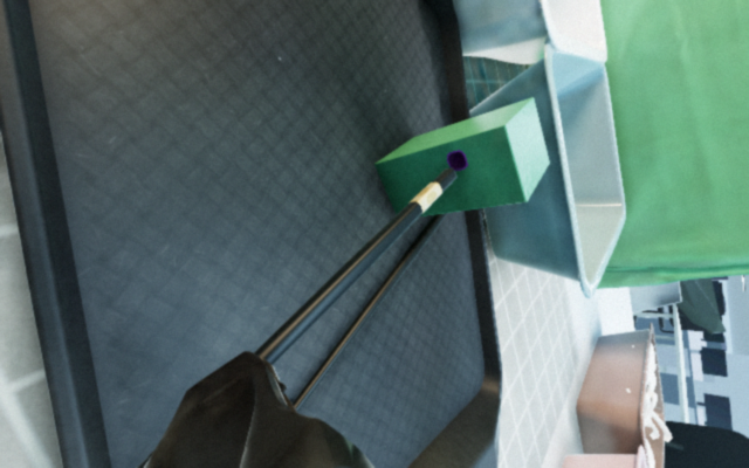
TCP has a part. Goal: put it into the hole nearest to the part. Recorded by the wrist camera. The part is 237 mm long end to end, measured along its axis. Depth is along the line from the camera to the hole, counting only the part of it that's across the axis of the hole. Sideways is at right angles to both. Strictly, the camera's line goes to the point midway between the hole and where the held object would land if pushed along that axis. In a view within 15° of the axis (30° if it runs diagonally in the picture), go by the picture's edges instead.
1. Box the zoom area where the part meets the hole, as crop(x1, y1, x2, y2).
crop(390, 100, 510, 220)
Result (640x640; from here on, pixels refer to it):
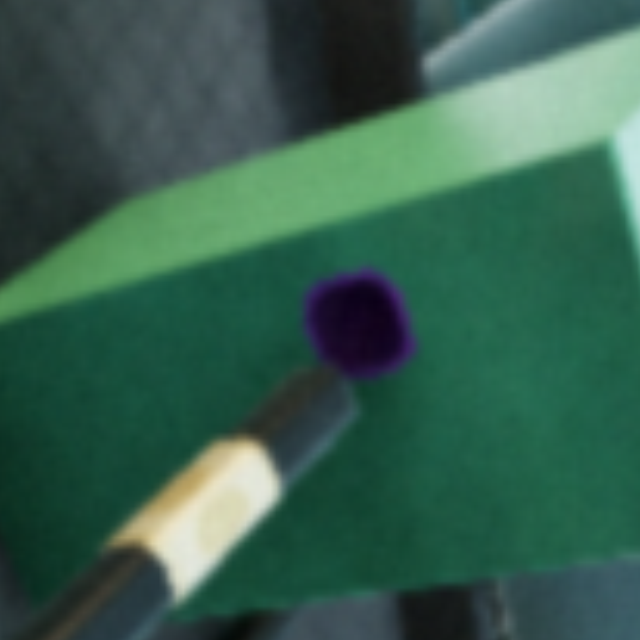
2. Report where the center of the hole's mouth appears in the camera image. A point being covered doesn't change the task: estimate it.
(357, 326)
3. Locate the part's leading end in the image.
(323, 394)
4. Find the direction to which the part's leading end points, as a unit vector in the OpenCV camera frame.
[0.59, -0.56, 0.58]
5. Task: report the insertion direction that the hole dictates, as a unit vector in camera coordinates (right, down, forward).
[0.56, -0.51, 0.66]
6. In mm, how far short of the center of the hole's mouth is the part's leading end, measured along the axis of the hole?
14 mm
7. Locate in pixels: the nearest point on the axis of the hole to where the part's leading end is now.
(302, 377)
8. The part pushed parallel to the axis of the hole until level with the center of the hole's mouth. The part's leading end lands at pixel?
(378, 341)
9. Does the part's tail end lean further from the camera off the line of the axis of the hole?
Yes
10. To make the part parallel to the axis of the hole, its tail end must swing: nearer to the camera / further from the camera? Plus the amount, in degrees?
5.4° nearer
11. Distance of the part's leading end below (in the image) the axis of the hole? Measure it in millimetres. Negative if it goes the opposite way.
3
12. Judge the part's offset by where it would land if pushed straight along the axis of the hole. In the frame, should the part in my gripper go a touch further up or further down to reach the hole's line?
up
